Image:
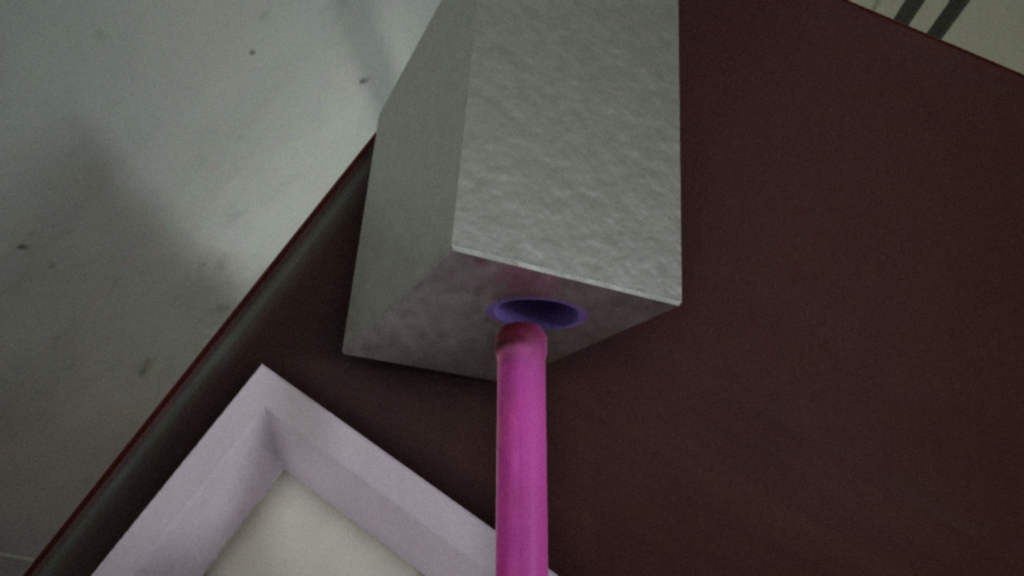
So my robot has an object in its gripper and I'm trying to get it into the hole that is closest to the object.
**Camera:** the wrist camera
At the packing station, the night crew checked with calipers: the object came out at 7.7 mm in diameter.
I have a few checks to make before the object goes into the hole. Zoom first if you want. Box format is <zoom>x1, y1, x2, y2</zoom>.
<zoom>380, 220, 680, 520</zoom>
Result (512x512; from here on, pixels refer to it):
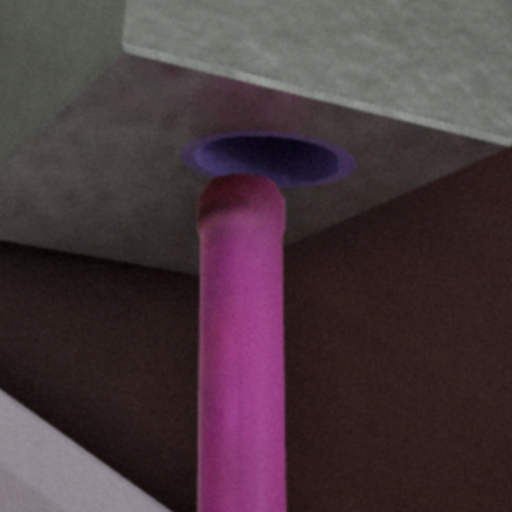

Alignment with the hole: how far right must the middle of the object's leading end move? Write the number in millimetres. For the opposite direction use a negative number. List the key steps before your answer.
Leading end at (241, 184), hole at (268, 161)
Gap along the axis ≈ 3.0 mm
Pushed straight in, it lands at (243, 152)
Its miss has a component of 25.3 px left
Scale that way ≈ 11.04 px/mm
Offset = 25.3 / 11.04 = 2.3 mm
Answer: 2.3

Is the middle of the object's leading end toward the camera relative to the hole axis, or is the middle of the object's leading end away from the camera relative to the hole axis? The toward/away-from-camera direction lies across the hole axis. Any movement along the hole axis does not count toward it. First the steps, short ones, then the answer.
Leading end at (241, 184), hole at (268, 161)
Gap along the axis ≈ 3.0 mm
Pushed straight in, it lands at (243, 152)
Its miss has a component of 6.9 px toward the camera
Scale that way ≈ 3.59 px/mm
Offset = 6.9 / 3.59 = 1.9 mm
Answer: Toward

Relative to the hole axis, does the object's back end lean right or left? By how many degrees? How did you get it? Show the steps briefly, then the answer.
Leading end at (241, 184)
20 mm back along its center line: (241, 412)
If it were straight, that would be at (225, 412)
The difference has a component of 16.1 px right
At about 11.99 px/mm, that's 16.1 / 11.99 = 1.3 mm
Its back end leans asin(1.3 / 20) = 4° that way, so its leading end points left
Answer: 4° right

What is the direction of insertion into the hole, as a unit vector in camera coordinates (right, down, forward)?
[0.07, -0.93, 0.35]

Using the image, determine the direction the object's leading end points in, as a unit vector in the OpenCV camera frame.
[0.00, -0.93, 0.36]

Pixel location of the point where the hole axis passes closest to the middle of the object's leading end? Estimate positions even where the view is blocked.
(266, 192)
